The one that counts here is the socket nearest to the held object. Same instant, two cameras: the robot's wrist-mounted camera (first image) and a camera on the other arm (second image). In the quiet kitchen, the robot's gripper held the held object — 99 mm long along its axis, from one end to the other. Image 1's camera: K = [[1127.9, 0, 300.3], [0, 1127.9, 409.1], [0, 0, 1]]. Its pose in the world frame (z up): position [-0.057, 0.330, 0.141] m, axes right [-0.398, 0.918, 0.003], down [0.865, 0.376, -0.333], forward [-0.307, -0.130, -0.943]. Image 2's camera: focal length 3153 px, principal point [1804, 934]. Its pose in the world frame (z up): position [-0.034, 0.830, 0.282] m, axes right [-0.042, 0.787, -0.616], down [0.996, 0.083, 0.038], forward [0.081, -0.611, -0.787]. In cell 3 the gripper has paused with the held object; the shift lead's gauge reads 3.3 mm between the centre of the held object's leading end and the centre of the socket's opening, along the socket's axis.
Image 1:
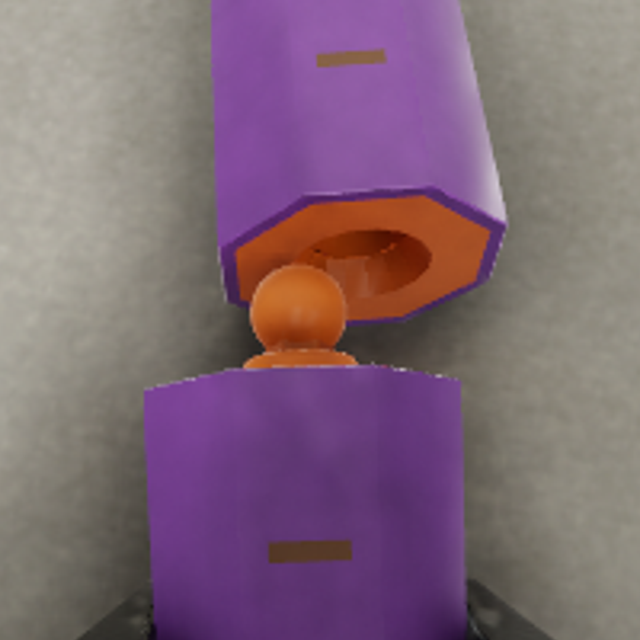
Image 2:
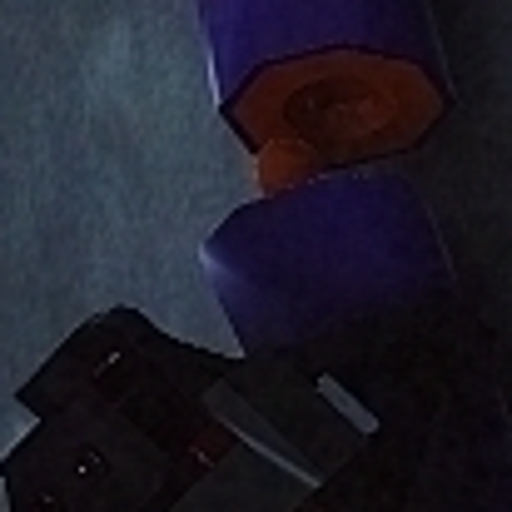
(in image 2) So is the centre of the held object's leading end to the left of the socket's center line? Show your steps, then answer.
Leading end at [278, 143], socket at [339, 107]
Gap along the axis ≈ 3.3 mm
Pushed straight in, it lands at [274, 126]
Its miss has a component of 68.3 px left
Scale that way ≈ 6.61 px/mm
Offset = 68.3 / 6.61 = 10.3 mm
Final answer: yes
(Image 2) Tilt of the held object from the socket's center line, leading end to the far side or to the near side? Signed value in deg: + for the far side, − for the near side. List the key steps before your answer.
If it were straight, the held object would be seen about 57° from end-on
It's seen about 66° from end-on
Its rear end leans 66 - 57 = 9° to the far side, so its leading end points to the near side
Final answer: -9
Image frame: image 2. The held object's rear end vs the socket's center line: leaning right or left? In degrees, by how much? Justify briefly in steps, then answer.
Leading end at [278, 143]
20 mm back along its center line: [326, 253]
If it were straight, that would be at [304, 249]
The difference has a component of 19.9 px right
At about 6.67 px/mm, that's 19.9 / 6.67 = 3.0 mm
Its rear end leans asin(3.0 / 20) = 9° that way, so its leading end points left
Final answer: 9 degrees right
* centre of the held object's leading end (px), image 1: [297, 266]
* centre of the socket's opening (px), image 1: [360, 265]
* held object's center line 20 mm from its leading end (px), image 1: [303, 439]
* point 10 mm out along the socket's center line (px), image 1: [369, 339]
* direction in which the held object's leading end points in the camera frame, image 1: [-0.03, -0.99, 0.15]
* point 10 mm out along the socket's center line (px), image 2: [352, 159]
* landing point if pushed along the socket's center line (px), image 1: [294, 241]
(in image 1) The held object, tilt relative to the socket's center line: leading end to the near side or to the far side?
near side
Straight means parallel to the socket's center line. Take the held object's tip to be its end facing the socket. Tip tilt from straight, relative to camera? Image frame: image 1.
12° toward the camera.
